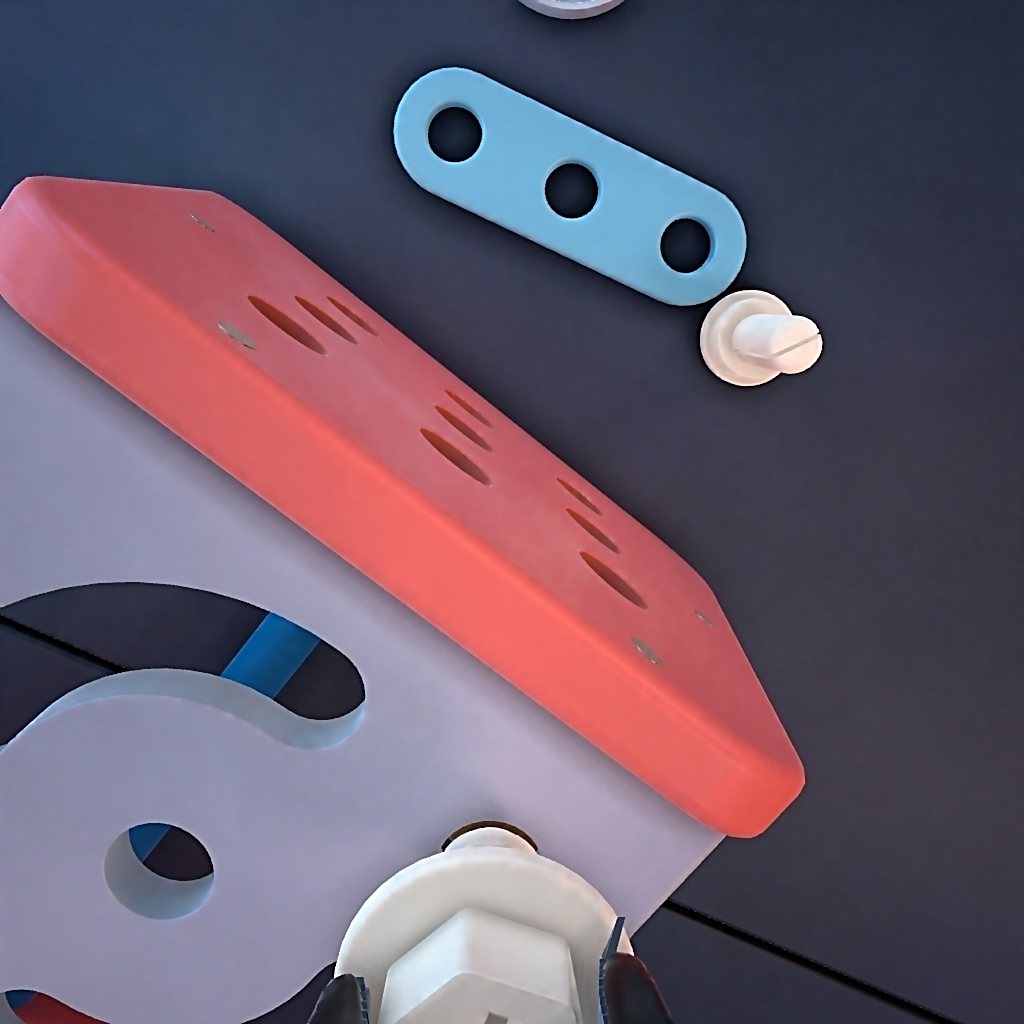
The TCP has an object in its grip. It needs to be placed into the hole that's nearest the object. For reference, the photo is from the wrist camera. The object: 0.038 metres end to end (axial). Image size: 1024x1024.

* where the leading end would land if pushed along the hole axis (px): x=488, y=844
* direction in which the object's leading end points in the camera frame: [-0.01, -0.15, 0.99]
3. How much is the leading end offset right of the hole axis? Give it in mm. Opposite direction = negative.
-0.3
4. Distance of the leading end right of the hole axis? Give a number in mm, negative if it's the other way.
-0.3
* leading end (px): x=487, y=867
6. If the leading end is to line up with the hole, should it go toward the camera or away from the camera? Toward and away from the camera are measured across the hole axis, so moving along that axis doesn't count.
away
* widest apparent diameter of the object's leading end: 95 px
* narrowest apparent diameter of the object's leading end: 88 px
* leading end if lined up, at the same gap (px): x=488, y=893
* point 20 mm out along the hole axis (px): x=486, y=967
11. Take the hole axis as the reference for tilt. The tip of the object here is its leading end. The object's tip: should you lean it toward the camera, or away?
toward
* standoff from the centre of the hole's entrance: 5.5 mm
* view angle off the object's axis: 29°
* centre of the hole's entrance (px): x=489, y=870
